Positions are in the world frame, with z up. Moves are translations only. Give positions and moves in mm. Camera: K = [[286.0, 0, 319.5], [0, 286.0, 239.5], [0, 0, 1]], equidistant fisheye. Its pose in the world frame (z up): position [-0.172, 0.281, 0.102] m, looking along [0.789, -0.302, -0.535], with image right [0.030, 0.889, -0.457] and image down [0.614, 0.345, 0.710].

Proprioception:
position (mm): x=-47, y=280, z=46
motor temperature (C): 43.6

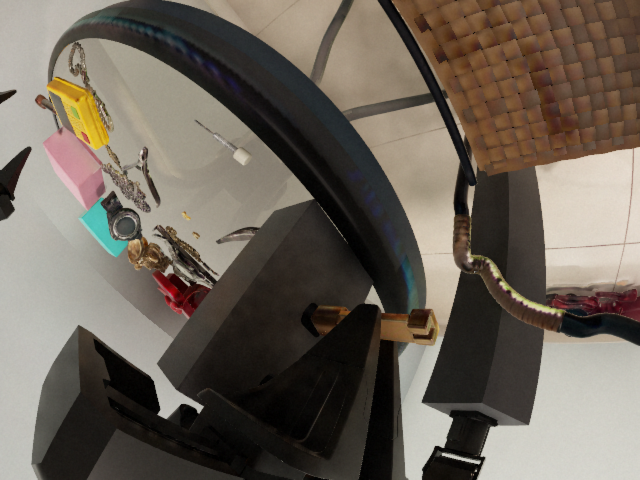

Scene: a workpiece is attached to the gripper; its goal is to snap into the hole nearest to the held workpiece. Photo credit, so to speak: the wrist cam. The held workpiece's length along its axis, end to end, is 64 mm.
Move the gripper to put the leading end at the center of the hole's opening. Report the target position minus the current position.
x=2, y=-3, z=0
